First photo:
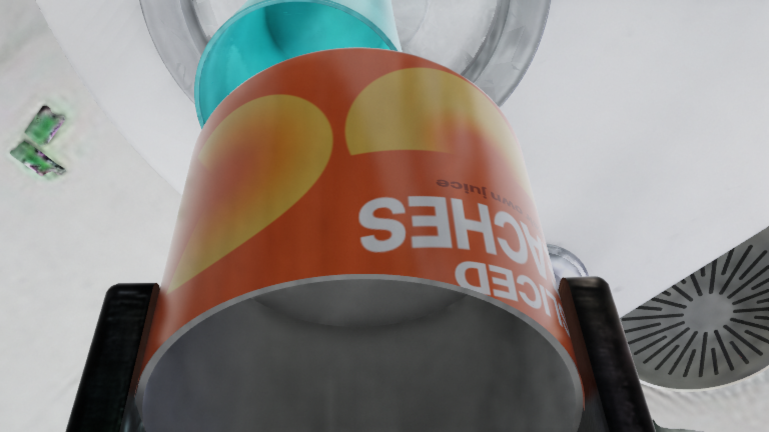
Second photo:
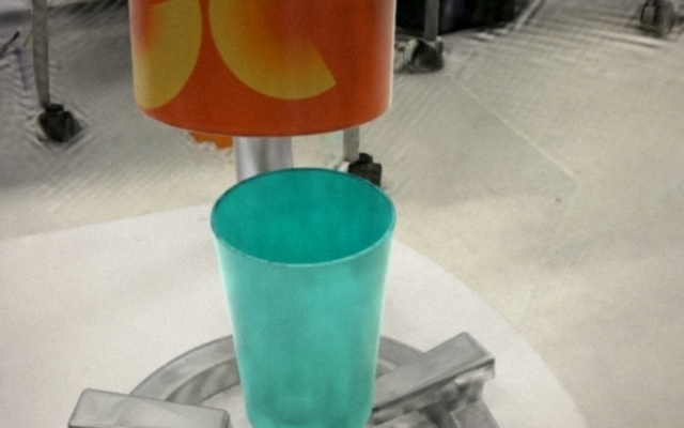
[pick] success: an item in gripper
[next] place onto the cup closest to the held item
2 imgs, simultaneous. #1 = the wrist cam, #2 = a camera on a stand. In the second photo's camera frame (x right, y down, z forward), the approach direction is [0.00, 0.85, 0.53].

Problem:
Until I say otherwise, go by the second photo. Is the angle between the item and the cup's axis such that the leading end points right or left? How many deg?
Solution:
left, 2 degrees
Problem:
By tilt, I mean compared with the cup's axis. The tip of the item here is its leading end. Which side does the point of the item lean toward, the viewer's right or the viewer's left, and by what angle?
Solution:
The viewer's left, 2°
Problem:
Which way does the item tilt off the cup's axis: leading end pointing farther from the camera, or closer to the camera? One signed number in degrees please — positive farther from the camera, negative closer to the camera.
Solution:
-10
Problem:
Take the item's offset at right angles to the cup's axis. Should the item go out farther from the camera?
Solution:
No
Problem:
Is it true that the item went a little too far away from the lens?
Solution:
Yes
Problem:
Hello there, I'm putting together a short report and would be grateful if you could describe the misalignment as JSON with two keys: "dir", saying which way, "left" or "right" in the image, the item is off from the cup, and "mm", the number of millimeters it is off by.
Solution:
{"dir": "left", "mm": 9}
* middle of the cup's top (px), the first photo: [304, 105]
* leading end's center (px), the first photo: [358, 190]
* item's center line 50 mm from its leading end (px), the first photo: [360, 401]
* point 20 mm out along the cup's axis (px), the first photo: [293, 146]
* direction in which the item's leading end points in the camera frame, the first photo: [-0.03, -0.66, 0.75]
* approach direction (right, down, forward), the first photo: [0.02, -0.52, 0.85]
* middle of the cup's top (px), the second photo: [303, 212]
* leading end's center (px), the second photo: [264, 102]
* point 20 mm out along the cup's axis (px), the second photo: [301, 144]
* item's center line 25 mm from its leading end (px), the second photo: [263, 3]
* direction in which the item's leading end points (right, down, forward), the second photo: [-0.02, 0.93, 0.37]
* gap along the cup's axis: 27 mm
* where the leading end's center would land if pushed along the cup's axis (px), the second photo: [268, 191]
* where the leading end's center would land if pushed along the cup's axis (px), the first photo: [364, 132]
